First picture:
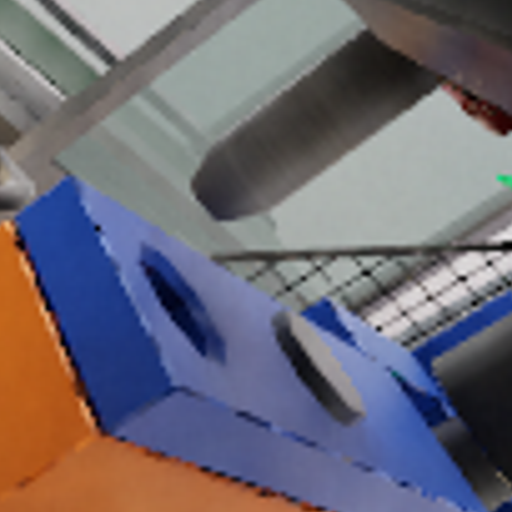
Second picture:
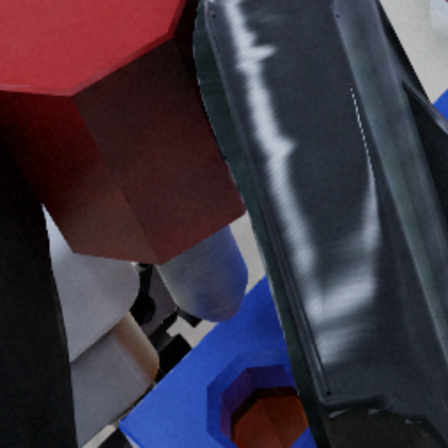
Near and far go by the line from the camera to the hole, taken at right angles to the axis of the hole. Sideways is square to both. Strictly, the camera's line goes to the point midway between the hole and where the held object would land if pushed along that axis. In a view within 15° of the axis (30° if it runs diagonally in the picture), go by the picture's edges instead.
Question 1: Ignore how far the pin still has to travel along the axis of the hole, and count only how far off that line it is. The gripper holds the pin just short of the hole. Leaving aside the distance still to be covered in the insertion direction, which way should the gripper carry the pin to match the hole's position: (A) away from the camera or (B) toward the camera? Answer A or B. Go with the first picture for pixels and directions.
B
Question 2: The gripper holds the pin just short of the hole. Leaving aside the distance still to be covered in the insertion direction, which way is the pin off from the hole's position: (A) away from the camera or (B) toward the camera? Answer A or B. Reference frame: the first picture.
A
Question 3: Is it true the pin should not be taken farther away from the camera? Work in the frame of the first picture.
Yes
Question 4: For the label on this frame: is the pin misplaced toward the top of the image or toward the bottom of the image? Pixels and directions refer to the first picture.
Top
